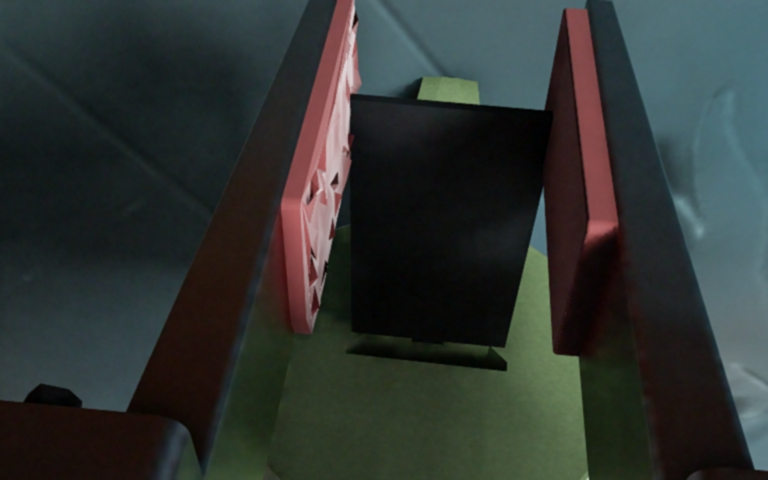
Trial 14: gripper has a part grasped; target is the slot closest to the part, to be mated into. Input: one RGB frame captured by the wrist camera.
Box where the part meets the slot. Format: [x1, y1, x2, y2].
[200, 0, 600, 400]
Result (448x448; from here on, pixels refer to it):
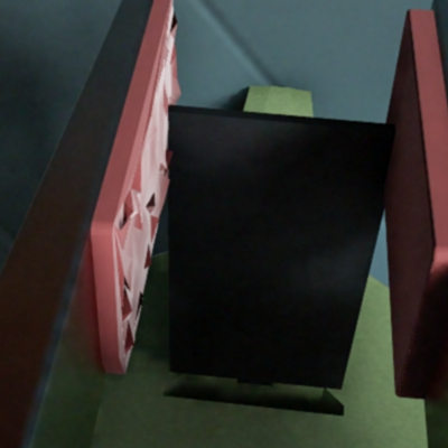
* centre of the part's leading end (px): (254, 380)
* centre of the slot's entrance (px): (253, 392)
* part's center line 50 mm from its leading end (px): (279, 157)
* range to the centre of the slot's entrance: 15.5 cm
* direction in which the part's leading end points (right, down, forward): [-0.02, 0.67, 0.74]
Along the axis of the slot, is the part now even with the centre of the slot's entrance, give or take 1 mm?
yes
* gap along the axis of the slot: 0.1 mm
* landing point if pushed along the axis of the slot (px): (254, 380)
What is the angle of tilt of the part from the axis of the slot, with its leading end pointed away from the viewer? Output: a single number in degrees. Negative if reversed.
1
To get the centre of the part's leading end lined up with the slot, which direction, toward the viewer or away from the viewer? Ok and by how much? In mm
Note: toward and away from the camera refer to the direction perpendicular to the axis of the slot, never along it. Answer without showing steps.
toward, 2.4 mm
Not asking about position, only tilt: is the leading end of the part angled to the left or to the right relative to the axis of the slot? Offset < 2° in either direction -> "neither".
neither
